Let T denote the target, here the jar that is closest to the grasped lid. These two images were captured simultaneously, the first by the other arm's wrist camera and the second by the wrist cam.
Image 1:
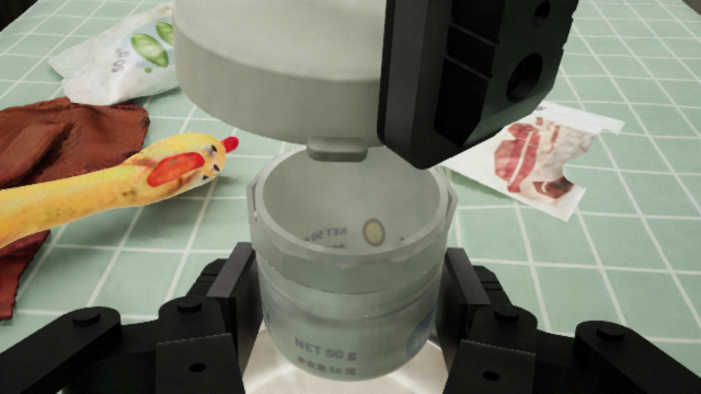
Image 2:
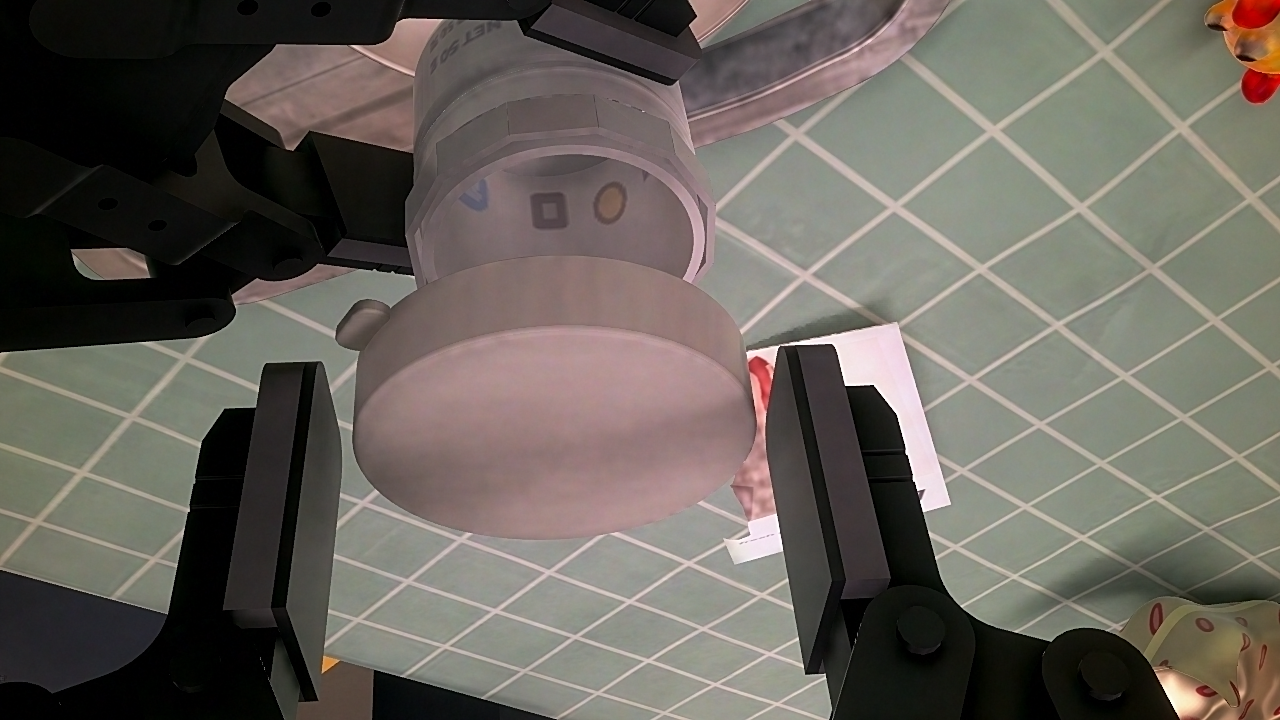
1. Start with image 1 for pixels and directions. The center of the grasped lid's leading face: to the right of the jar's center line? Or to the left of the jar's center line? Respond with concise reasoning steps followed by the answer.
Leading end at [324, 78], jar at [351, 188]
Gap along the axis ≈ 34.2 mm
Pushed straight on, it lands at [325, 219]
Its miss has a component of 25.7 px to the left
Scale that way ≈ 4.36 px/mm
Offset = 25.7 / 4.36 = 5.9 mm
=> left
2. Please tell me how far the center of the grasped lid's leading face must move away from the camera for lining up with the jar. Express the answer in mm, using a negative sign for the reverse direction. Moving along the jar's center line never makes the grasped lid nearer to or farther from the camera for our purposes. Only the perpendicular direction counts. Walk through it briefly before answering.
Image 1: leading end at [324, 78], jar at [351, 188]
Image 2: leading end at [541, 373], jar at [564, 256]
Let g be the gap along the axis, d the offset away from image 1's camera, and s the offset to the right in image 1
s ≈ -5.9 mm
In image 1 it looks 20.1 mm out along the axis: 0.79 g + 0.61 d + 0.02 s = 20.1
In image 2 it looks -4.8 mm across the axis (right is positive): 0.76 d - 0.65 s = -4.8
Solving: g = 34.4 mm, d = -11.4 mm
=> 11.4
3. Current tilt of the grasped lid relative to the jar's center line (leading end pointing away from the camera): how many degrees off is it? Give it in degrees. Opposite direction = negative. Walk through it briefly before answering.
If it were straight, the grasped lid would be seen about 63° from end-on
It's seen about 65° from end-on
Its tail end leans 65 - 63 = 2° further from the camera, so its leading end points nearer to the camera
=> -2
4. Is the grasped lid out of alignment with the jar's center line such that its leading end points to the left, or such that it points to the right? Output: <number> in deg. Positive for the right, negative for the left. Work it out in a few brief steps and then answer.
Leading end at [324, 78]
10 mm back along its center line: [329, 25]
If it were straight, that would be at [323, 25]
The difference has a component of 5.5 px to the right
At about 5.76 px/mm, that's 5.5 / 5.76 = 1.0 mm
Its tail end leans asin(1.0 / 10) = 6° that way, so its leading end points to the left
=> -6
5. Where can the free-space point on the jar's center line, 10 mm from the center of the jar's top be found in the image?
[352, 153]
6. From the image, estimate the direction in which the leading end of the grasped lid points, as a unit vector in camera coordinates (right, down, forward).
[-0.11, 0.80, 0.59]
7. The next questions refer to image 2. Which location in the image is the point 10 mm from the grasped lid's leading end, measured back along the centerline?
[543, 436]
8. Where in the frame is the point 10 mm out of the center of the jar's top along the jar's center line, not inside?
[569, 301]
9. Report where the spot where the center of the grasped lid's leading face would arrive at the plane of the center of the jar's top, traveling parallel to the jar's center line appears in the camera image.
[528, 204]
